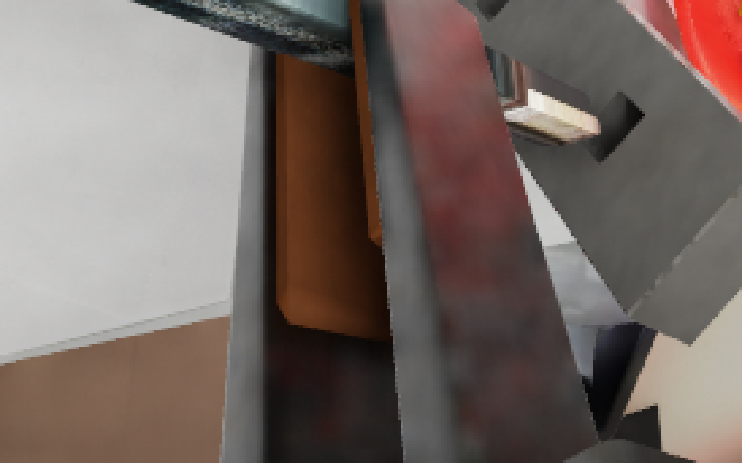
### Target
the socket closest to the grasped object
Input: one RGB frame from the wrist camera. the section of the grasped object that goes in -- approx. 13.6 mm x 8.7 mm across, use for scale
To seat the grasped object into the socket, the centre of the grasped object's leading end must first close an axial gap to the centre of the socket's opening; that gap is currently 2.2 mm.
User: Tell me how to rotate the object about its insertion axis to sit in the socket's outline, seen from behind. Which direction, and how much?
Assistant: Counterclockwise, 33 degrees
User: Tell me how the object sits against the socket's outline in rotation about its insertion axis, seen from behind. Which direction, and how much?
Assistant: Clockwise, 33 degrees
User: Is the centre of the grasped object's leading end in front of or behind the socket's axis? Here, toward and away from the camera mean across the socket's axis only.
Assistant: Behind
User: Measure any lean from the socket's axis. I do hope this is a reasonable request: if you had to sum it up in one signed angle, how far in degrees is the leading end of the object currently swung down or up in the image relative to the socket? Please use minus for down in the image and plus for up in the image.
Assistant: +5°
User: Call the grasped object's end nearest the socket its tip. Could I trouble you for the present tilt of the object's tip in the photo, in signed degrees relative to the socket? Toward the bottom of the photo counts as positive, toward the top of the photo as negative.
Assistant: -5°
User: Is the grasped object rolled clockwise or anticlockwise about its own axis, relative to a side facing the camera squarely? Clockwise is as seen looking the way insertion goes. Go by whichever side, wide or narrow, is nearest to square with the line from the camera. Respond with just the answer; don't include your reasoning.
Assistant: Anticlockwise
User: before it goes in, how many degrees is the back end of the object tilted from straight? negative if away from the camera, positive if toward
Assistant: +9°
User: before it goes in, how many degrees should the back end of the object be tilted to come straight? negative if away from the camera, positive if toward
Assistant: -9°
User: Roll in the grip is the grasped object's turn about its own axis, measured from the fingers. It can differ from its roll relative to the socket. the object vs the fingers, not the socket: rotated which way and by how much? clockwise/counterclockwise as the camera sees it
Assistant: clockwise, 15°
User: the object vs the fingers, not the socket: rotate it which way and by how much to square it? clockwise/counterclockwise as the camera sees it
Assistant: counterclockwise, 15°
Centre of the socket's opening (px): (611, 126)
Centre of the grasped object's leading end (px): (573, 124)
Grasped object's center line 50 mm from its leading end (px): (434, 67)
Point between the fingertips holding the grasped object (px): (366, 26)
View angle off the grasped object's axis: 33°
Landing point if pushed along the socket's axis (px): (578, 128)
